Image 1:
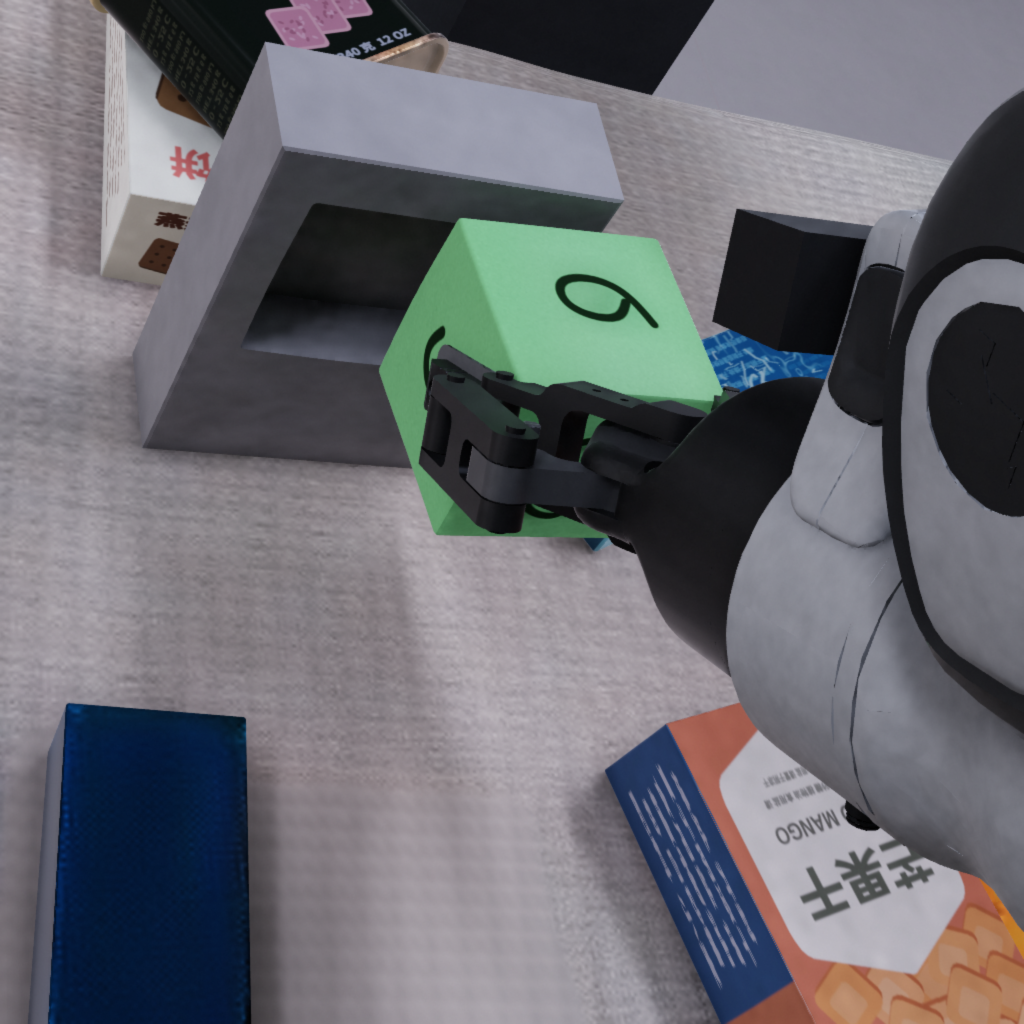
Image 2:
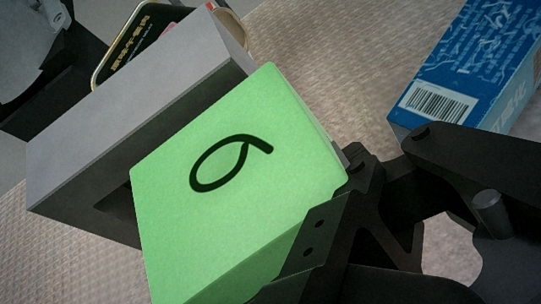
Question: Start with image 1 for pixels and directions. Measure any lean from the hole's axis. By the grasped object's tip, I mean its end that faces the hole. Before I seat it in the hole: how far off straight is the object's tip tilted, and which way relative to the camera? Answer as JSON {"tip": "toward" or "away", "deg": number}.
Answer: {"tip": "away", "deg": 4}
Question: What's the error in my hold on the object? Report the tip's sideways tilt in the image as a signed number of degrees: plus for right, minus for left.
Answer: -5°
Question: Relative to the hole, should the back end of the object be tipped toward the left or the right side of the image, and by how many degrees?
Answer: Toward the left side, 5 degrees
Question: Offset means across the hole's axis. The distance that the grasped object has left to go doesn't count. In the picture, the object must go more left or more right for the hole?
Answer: More left
